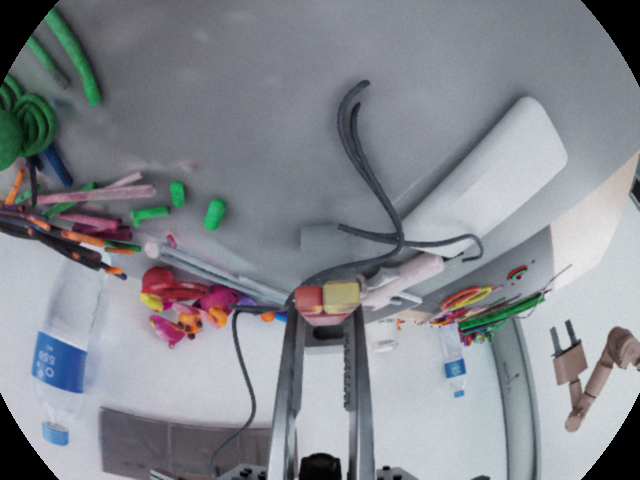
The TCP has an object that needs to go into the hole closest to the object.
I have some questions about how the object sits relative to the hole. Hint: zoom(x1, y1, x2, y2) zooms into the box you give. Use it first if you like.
zoom(240, 230, 390, 380)
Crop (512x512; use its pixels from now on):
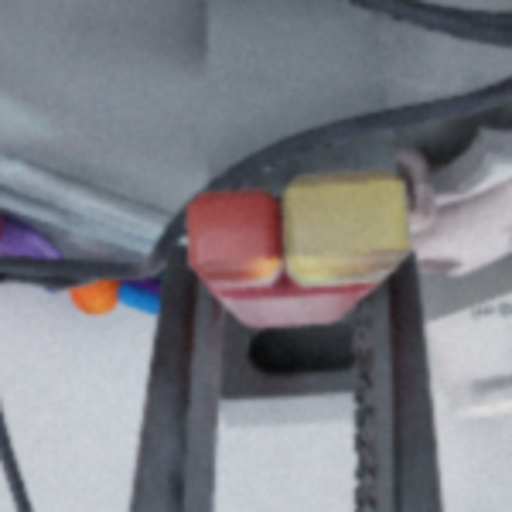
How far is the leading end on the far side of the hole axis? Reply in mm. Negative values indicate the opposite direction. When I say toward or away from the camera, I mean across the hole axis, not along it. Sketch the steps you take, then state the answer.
Leading end at (290, 297), hole at (310, 337)
Gap along the axis ≈ 2.7 mm
Pushed straight in, it lands at (290, 301)
Its miss has a component of 33.7 px farther from the camera
Scale that way ≈ 5.19 px/mm
Offset = 33.7 / 5.19 = 6.5 mm
=> 6.5
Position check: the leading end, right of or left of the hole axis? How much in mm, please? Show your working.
Leading end at (290, 297), hole at (310, 337)
Gap along the axis ≈ 2.7 mm
Pushed straight in, it lands at (290, 301)
Its miss has a component of 23.7 px left
Scale that way ≈ 5.49 px/mm
Offset = 23.7 / 5.49 = 4.3 mm
=> left, 4.3 mm
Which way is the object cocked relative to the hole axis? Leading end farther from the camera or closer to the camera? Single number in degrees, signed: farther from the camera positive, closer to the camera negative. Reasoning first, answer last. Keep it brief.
If it were straight, the object would be seen about 17° from end-on
It's seen about 5° from end-on
Its back end leans 17 - 5 = 12° closer to the camera, so its leading end points farther from the camera
=> 12
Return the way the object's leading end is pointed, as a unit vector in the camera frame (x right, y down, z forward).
[0.02, 0.39, 0.92]
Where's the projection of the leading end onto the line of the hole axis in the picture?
(311, 333)
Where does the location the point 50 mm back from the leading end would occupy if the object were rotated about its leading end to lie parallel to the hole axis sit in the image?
(297, 181)
